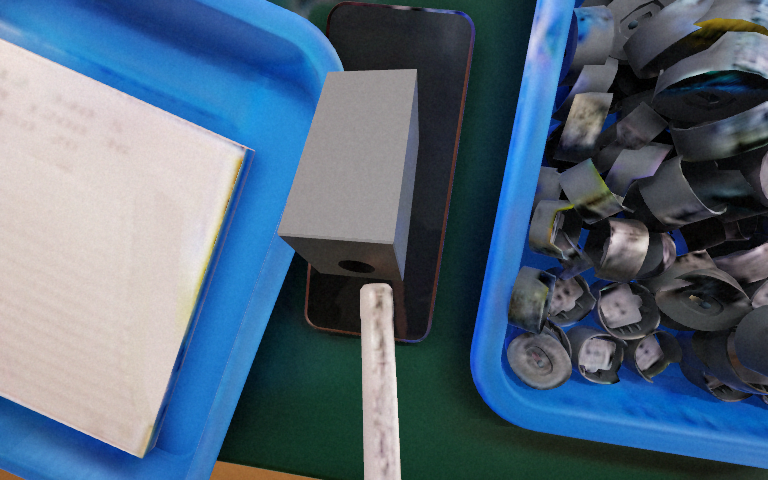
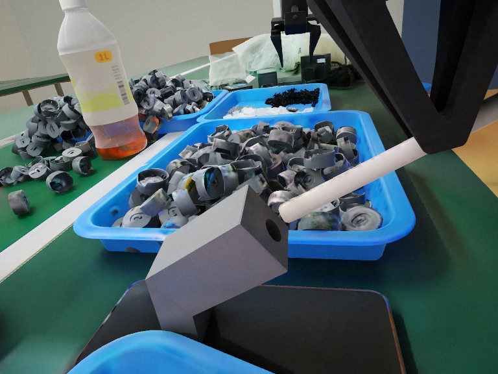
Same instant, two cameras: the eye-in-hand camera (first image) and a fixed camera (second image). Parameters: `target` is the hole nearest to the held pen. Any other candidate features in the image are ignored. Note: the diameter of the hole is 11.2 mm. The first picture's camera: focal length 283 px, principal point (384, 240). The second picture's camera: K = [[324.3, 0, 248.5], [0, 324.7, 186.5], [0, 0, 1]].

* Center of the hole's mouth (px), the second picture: (273, 230)
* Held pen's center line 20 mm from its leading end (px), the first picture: (378, 361)
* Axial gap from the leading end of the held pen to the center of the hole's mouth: 4.8 mm
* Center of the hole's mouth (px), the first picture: (356, 266)
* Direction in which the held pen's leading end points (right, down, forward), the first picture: [-0.04, -0.96, 0.27]
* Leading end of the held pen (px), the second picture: (282, 215)

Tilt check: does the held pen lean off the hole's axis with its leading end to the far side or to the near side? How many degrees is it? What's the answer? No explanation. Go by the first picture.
6 deg to the near side

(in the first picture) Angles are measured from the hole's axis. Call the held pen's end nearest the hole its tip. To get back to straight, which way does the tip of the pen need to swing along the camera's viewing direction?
Away from the camera
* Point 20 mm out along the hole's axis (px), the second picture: (312, 209)

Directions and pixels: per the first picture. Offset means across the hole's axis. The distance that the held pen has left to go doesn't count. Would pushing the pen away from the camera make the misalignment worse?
No
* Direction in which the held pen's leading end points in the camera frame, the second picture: [-0.85, 0.46, 0.23]
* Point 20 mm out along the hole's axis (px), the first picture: (343, 338)
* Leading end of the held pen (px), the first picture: (375, 284)
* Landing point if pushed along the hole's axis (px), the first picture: (378, 268)

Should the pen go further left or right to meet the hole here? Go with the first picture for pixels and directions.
left

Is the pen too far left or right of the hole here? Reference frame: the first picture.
right
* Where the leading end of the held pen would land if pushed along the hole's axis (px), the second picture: (273, 220)

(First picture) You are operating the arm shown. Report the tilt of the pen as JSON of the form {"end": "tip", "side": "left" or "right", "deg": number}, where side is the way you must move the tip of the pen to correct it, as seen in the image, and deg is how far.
{"end": "tip", "side": "right", "deg": 11}

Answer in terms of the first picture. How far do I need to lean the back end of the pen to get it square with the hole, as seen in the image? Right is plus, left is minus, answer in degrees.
-11°
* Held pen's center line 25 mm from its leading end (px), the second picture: (333, 189)
